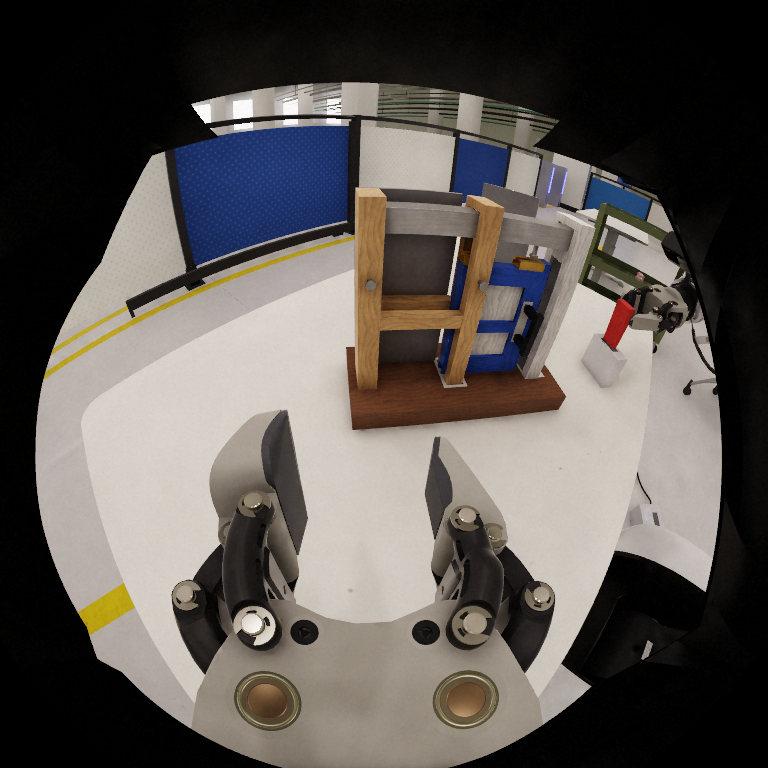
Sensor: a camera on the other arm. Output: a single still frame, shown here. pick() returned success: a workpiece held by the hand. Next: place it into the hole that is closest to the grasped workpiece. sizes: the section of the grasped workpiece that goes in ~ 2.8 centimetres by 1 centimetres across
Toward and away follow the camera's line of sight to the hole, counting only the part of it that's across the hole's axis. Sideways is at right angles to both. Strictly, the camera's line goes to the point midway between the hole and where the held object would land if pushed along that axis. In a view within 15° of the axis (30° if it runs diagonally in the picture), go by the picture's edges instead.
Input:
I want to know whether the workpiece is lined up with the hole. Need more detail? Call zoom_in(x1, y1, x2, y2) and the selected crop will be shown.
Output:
zoom_in(570, 270, 670, 370)
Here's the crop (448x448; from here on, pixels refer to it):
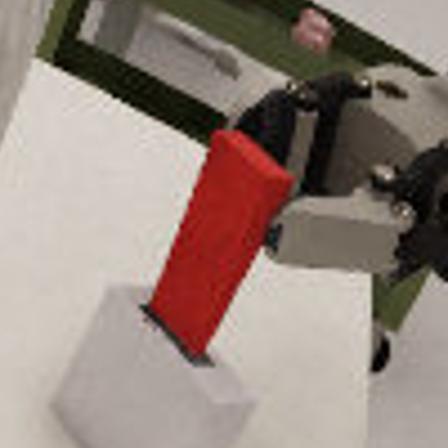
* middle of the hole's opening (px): (178, 335)
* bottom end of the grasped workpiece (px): (175, 329)
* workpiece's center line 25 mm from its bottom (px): (204, 267)
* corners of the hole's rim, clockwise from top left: (137, 304), (164, 305), (218, 366), (192, 366)
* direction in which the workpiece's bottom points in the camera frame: [-0.02, 0.73, 0.69]
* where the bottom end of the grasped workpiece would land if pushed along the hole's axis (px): (172, 334)
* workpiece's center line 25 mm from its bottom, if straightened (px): (206, 268)

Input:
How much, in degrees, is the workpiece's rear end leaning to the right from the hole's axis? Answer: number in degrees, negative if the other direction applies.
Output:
-1.4

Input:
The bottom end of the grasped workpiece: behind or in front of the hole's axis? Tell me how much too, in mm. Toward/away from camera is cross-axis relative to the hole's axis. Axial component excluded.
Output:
Unclear from this view: somewhere between 15.0 mm in front and 1.0 mm behind. I'd look again from closer, or from another side.

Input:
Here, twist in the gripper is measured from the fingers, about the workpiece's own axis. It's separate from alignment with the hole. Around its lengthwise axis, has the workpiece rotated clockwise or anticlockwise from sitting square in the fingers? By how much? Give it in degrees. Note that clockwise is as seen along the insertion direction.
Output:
0.7 degrees clockwise
